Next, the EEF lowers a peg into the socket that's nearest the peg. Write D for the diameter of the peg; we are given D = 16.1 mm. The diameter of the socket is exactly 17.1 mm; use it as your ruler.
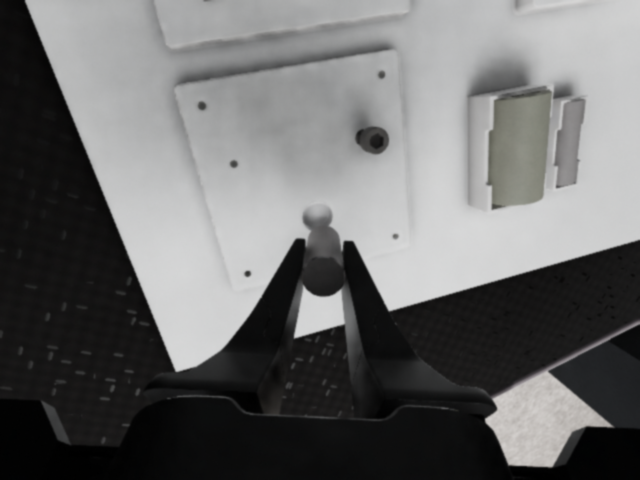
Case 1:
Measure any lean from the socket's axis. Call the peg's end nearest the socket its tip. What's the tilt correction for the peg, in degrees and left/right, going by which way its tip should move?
14° left
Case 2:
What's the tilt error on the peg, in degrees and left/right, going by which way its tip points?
14° right
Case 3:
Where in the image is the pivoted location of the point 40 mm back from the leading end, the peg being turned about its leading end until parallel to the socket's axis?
[348, 276]
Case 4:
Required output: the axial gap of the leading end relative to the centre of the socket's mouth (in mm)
26 mm
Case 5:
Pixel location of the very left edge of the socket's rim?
[302, 217]
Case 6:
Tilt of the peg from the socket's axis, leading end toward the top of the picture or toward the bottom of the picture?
down
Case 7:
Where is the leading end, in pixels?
[323, 241]
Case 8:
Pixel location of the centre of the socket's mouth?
[317, 216]
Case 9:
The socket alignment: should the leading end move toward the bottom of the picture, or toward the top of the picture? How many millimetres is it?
up, 4 mm
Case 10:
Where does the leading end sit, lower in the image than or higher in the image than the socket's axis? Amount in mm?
lower, 4 mm
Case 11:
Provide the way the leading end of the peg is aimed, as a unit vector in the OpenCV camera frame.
[0.01, -0.27, 0.96]
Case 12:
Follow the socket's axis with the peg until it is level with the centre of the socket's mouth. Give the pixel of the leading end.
[312, 224]
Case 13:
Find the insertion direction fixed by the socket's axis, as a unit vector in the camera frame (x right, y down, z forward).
[-0.23, -0.34, 0.91]
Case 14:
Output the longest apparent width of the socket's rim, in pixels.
31 px
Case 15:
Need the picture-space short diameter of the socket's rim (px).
29 px
